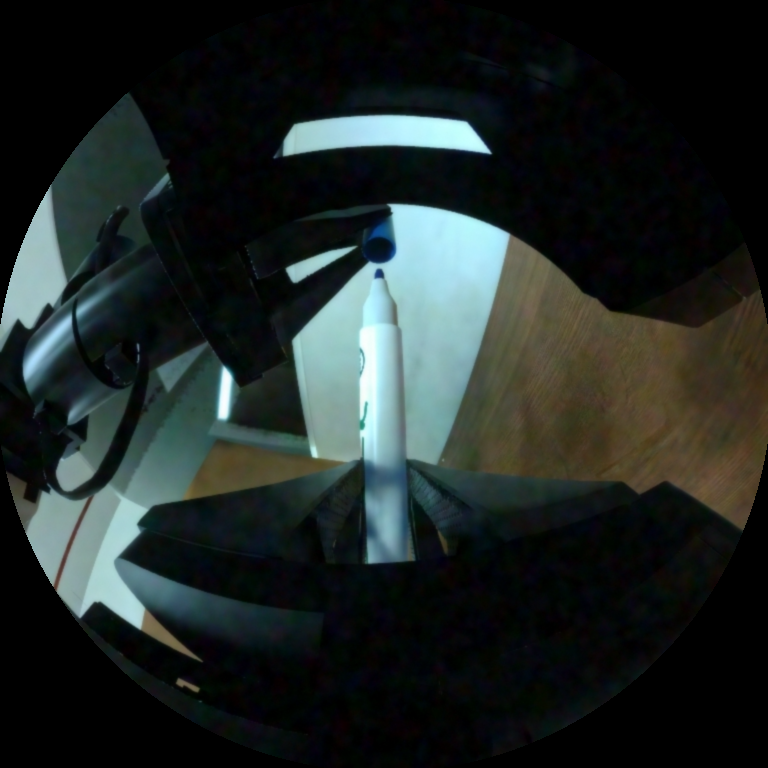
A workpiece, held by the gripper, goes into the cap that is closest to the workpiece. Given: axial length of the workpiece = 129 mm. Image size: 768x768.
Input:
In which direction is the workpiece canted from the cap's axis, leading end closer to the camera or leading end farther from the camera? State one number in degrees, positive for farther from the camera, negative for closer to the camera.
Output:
-22
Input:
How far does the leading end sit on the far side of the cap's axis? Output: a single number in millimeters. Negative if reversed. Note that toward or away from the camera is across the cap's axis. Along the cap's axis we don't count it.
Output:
0.6
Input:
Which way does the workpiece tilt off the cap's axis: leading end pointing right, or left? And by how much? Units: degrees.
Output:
Left, 1°
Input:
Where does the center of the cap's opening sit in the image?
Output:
(379, 250)
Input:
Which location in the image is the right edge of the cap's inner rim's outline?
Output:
(394, 250)
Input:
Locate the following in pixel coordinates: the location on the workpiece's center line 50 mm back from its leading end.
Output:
(382, 391)
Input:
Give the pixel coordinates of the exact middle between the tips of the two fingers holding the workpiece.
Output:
(385, 476)
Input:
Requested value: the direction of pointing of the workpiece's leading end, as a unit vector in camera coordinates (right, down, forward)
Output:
[-0.03, -0.99, 0.16]
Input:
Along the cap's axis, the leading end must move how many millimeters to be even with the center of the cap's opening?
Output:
14.5 mm
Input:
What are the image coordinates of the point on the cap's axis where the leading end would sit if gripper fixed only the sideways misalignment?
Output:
(378, 267)
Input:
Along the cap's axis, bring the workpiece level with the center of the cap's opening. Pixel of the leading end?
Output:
(379, 251)
